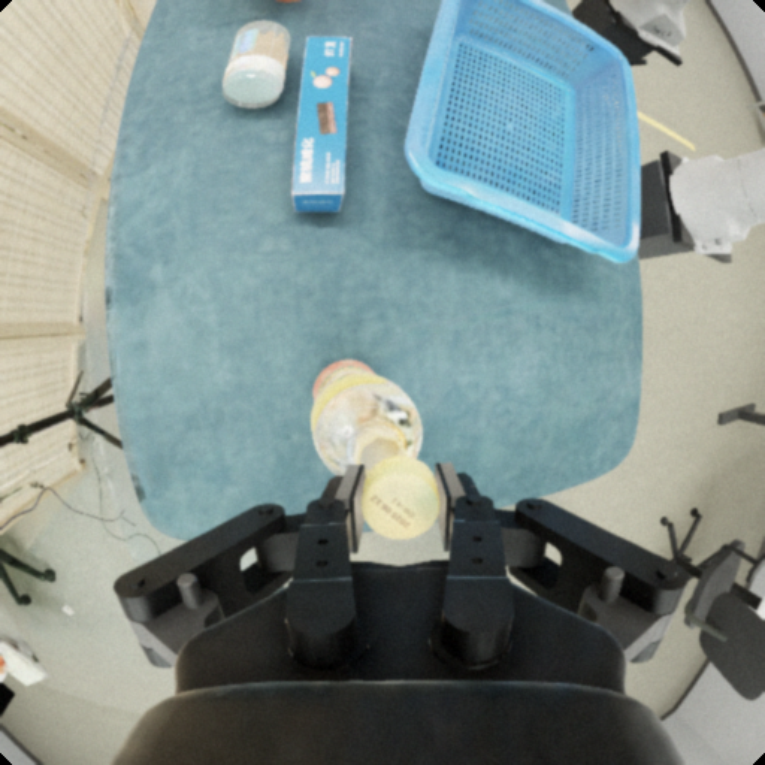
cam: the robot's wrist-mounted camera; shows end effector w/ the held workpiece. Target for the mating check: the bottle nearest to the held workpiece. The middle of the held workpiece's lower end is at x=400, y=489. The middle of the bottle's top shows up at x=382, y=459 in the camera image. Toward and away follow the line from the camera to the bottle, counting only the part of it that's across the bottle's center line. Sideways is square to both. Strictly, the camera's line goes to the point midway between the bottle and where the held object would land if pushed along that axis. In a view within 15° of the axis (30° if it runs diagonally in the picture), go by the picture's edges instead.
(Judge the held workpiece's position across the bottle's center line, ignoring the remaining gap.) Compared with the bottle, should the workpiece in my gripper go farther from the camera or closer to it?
It should go closer to the camera.

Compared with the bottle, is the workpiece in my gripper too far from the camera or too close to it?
It's too far from the camera.

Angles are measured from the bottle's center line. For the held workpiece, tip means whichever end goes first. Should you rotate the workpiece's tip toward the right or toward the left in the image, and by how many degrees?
Toward the left, 12°
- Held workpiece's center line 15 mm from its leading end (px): x=400, y=506
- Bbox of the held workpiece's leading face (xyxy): [363, 455, 437, 521]
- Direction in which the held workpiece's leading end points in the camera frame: [0.04, -0.15, 0.99]
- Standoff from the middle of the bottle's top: 25 mm
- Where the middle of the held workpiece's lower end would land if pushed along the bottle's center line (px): x=389, y=469
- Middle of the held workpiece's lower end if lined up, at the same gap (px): x=392, y=479
